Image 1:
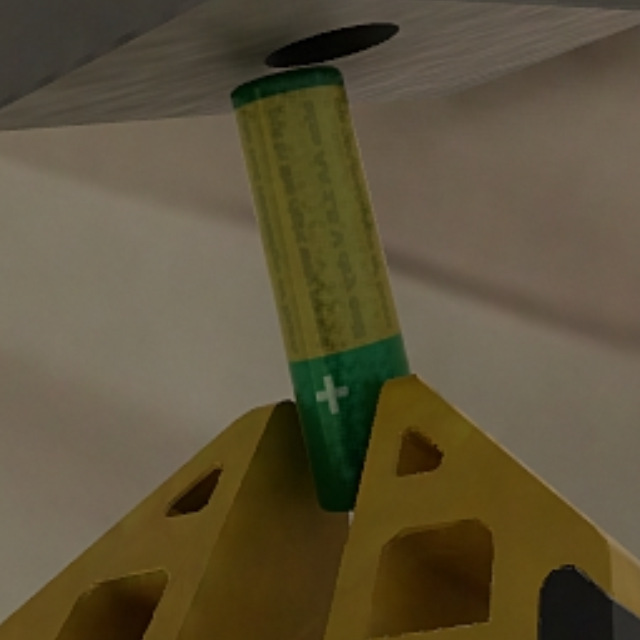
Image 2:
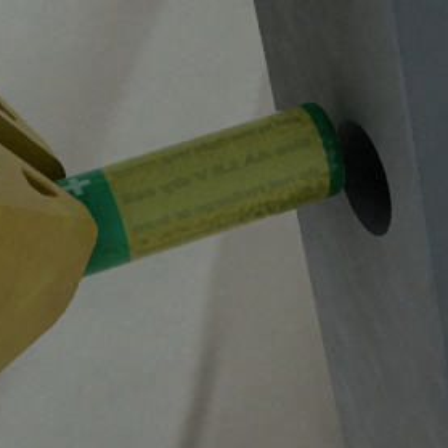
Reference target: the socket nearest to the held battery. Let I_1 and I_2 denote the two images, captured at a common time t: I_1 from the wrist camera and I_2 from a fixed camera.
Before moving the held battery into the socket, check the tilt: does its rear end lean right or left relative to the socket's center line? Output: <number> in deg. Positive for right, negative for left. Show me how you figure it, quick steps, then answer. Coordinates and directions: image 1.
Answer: Leading end at [283, 75]
30 mm back along its center line: [340, 325]
If it were straight, that would be at [346, 323]
The difference has a component of 6.6 px left
At about 8.77 px/mm, that's 6.6 / 8.77 = 0.8 mm
Its rear end leans asin(0.8 / 30) = 2° that way, so its leading end points right
=> -2

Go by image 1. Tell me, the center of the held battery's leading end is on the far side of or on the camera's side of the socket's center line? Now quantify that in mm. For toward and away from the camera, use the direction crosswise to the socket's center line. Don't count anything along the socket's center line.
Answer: 0.0 mm
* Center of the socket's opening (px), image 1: [332, 46]
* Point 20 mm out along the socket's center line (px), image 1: [374, 206]
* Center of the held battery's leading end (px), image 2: [329, 146]
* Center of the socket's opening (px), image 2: [362, 178]
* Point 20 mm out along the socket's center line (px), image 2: [231, 223]
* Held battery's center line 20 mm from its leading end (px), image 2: [198, 188]
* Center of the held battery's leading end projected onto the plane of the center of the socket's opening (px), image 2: [342, 142]
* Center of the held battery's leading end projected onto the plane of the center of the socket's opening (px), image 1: [279, 59]

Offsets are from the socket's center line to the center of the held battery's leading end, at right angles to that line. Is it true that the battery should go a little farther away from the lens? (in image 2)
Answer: No

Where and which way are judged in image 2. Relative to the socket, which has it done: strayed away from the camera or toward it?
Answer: away
